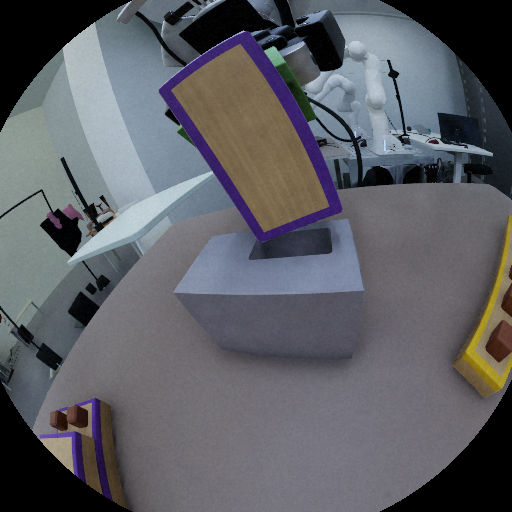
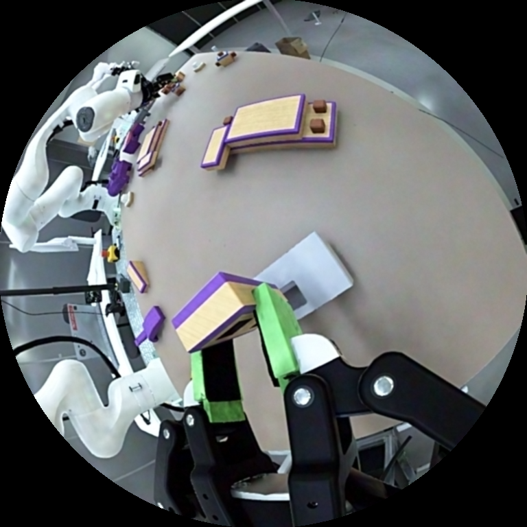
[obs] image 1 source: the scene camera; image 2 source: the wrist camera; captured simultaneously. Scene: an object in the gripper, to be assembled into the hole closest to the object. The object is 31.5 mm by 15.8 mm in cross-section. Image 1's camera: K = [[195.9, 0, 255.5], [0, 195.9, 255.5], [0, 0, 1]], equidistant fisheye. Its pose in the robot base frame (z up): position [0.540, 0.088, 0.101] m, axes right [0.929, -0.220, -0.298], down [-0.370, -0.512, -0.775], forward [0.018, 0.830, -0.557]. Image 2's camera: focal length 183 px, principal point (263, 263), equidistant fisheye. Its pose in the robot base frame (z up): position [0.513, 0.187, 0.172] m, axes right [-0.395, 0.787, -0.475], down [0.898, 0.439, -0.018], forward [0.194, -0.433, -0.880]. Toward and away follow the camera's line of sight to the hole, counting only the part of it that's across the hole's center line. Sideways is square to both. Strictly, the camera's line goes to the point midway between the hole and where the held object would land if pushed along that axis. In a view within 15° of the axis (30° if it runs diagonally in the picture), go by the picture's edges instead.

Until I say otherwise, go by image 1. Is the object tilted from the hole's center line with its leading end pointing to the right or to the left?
right

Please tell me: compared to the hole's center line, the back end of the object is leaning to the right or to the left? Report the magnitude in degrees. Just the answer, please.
left, 11.9°

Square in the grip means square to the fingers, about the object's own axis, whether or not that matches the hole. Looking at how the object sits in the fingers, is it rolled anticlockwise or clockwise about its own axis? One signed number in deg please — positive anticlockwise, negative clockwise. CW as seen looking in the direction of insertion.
9.0

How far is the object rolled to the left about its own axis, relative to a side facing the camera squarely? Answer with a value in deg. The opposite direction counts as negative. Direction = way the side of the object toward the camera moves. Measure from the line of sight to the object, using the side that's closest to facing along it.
8.0

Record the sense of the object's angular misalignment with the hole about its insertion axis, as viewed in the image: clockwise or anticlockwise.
anticlockwise

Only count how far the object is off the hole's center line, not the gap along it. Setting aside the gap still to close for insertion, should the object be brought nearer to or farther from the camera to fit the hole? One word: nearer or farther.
farther

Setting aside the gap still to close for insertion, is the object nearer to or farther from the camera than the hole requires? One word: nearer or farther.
nearer

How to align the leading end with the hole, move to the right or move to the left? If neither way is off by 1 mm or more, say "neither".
left

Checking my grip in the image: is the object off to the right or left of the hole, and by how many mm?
Right, 5.4 mm
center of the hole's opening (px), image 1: (290, 243)
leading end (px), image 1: (299, 218)
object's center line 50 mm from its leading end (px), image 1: (227, 92)
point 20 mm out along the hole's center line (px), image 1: (279, 199)
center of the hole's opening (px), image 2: (281, 303)
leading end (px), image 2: (264, 308)
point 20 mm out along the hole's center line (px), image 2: (268, 309)
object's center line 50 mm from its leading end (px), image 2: (222, 313)
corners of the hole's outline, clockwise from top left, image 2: (257, 304), (293, 279), (308, 302), (269, 325)
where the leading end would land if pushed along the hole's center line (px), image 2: (272, 304)
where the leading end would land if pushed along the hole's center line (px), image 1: (304, 245)
